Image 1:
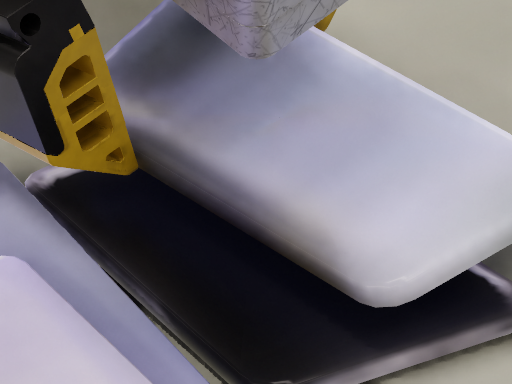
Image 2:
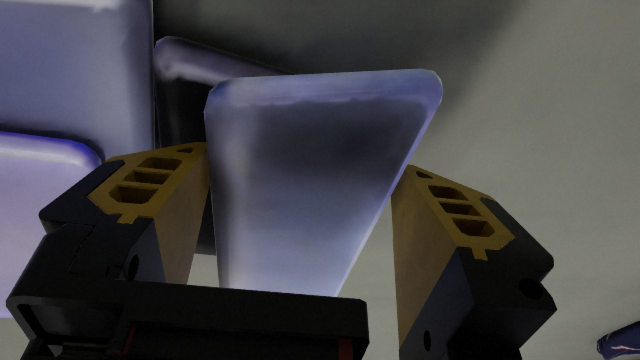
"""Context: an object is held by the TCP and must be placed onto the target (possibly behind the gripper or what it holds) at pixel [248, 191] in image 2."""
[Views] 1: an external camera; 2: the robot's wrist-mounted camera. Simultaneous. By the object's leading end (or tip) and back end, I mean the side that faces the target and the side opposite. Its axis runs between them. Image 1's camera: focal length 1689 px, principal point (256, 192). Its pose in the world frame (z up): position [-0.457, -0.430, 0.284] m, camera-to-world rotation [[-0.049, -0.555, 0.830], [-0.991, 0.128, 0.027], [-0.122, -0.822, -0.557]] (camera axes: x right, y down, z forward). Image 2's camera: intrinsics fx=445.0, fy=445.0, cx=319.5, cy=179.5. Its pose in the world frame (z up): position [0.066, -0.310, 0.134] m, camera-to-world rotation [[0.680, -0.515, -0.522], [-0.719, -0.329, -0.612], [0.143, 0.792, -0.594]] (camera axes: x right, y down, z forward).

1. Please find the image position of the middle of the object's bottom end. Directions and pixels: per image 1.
(281, 144)
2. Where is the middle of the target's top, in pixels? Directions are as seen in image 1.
(255, 231)
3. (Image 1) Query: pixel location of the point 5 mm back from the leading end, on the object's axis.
(276, 130)
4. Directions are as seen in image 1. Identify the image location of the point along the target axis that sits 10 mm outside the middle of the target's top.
(251, 202)
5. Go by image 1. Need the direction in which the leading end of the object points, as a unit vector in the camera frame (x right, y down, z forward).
[0.28, 0.75, 0.61]
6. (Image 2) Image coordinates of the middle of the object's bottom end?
(288, 217)
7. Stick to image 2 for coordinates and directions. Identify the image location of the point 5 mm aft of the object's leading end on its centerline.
(287, 226)
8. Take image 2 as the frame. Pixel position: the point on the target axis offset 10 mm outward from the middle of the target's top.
(249, 208)
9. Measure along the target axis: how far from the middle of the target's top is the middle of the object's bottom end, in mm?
19 mm
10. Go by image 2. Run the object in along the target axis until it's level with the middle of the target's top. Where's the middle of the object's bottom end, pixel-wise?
(284, 183)
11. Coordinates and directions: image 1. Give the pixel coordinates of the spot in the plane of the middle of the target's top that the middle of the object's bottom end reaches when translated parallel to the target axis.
(288, 199)
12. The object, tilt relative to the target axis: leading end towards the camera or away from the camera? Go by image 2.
away
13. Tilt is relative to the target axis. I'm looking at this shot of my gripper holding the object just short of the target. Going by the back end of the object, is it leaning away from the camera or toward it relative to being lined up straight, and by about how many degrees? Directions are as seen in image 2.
Toward the camera, 3°
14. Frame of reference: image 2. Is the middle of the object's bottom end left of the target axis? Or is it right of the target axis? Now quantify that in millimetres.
right, 17 mm
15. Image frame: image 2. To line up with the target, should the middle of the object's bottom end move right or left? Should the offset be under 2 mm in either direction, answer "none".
left
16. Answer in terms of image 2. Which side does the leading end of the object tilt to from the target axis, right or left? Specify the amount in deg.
right, 10°
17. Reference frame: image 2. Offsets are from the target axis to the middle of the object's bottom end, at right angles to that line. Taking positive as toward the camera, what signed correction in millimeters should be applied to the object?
-4 mm
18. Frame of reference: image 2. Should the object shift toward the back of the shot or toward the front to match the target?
Toward the back
